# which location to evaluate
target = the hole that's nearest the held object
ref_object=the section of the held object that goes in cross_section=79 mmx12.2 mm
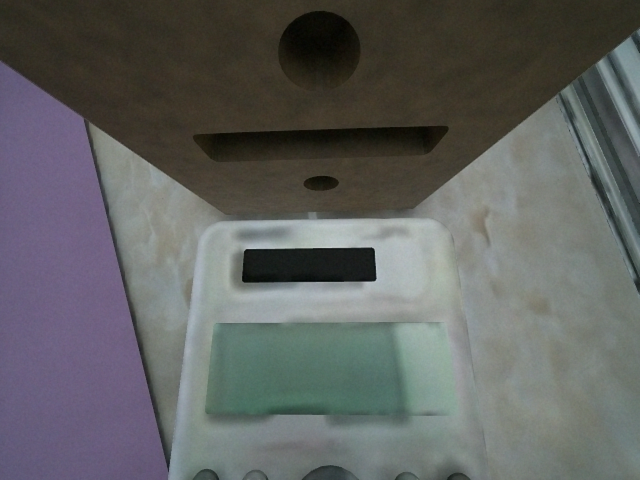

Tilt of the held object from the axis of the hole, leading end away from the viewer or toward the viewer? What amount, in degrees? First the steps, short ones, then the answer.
Leading end at [323, 223]
50 mm back along its center line: [325, 392]
If it were straight, that would be at [329, 387]
The difference has a component of 5.4 px toward the viewer
At about 1.63 px/mm, that's 5.4 / 1.63 = 3.3 mm
Its tail end leans asin(3.3 / 50) = 4° that way, so its leading end points away from the viewer
Answer: away, 4°
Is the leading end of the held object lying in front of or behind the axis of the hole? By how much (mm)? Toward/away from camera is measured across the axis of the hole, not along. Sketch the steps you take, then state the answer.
Leading end at [323, 223], hole at [320, 145]
Gap along the axis ≈ 28.3 mm
Pushed straight in, it lands at [321, 145]
Its miss has a component of 0.3 px away from the viewer
Scale that way ≈ 1.64 px/mm
Offset = 0.3 / 1.64 = 0.2 mm
Answer: behind, 0.2 mm
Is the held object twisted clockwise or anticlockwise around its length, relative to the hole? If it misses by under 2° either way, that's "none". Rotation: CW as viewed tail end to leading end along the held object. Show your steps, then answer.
Across its leading end, its midline runs from [217, 224] to [433, 221]
Matched to the hole, that would run from [216, 224] to [432, 221]
So it's rolled about 1° anticlockwise
Answer: none
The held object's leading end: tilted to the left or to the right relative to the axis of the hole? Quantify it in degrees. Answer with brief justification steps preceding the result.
Leading end at [323, 223]
50 mm back along its center line: [325, 392]
If it were straight, that would be at [329, 387]
The difference has a component of 3.9 px to the left
At about 3.48 px/mm, that's 3.9 / 3.48 = 1.1 mm
Its tail end leans asin(1.1 / 50) = 1° that way, so its leading end points to the right
Answer: right, 1°
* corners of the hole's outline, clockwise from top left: [187, 133], [453, 124], [428, 155], [213, 162]
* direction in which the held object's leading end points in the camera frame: [-0.01, -0.97, 0.24]
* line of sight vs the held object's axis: 72°
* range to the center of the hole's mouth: 8.8 cm
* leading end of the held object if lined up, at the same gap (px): [323, 222]
